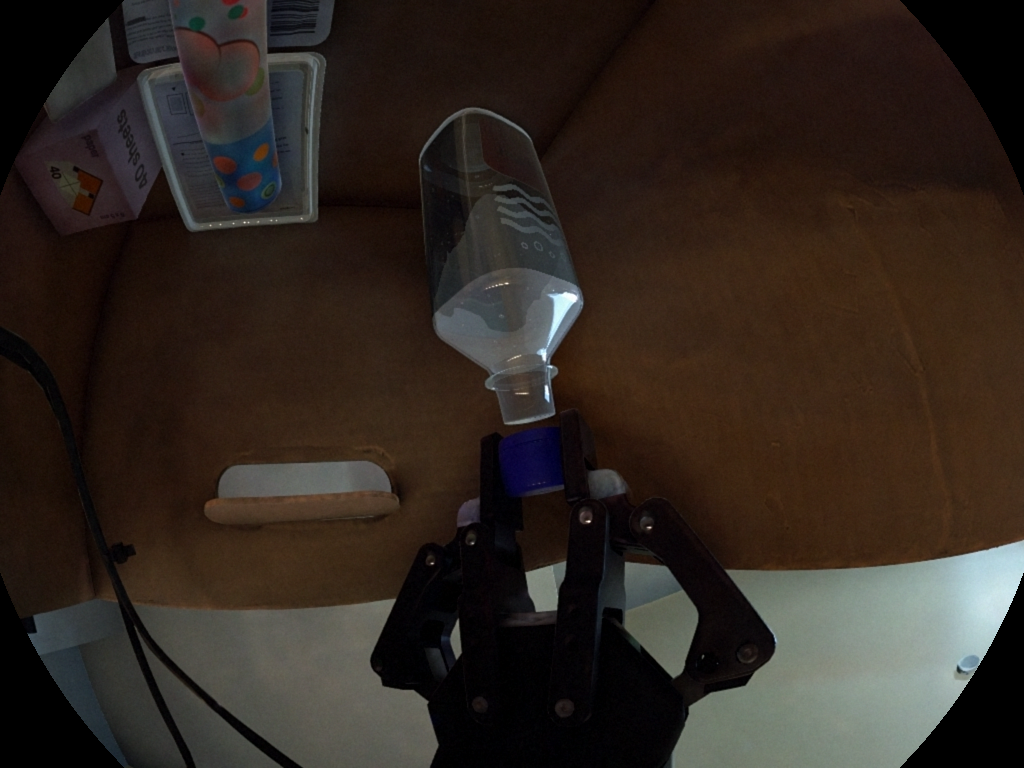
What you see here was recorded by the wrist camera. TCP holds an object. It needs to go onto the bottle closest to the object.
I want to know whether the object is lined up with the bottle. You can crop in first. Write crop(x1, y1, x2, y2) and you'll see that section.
crop(440, 360, 590, 510)
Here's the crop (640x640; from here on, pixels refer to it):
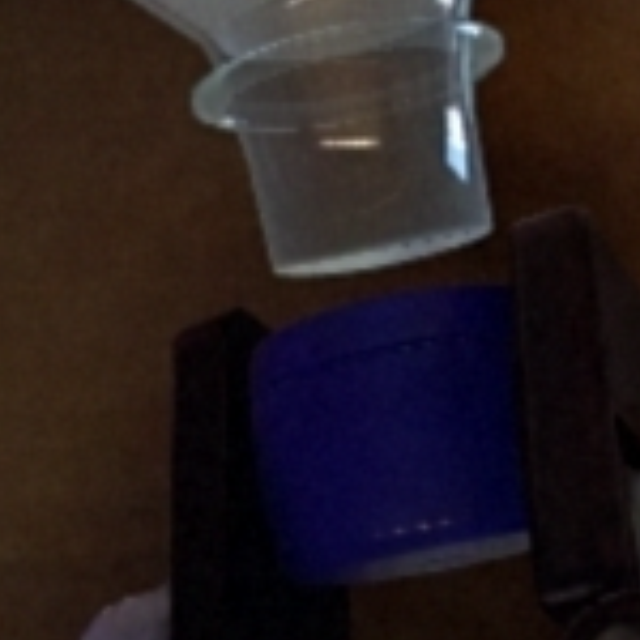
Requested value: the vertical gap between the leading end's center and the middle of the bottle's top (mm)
10
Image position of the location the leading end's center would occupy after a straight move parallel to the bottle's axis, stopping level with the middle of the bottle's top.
(379, 226)
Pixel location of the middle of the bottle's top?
(382, 249)
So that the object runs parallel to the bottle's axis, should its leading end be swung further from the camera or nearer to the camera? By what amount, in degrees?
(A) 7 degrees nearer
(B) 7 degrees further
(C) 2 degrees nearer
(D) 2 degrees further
A
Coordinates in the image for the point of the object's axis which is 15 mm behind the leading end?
(429, 486)
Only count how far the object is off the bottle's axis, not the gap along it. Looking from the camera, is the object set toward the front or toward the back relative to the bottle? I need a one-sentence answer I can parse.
It is set toward the front.
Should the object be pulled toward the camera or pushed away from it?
pushed
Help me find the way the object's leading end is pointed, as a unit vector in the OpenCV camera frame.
[-0.17, -0.91, 0.37]
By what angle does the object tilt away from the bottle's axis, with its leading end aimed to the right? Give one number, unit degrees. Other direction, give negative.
0
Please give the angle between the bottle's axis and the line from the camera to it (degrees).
81
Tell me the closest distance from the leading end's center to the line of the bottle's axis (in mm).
14
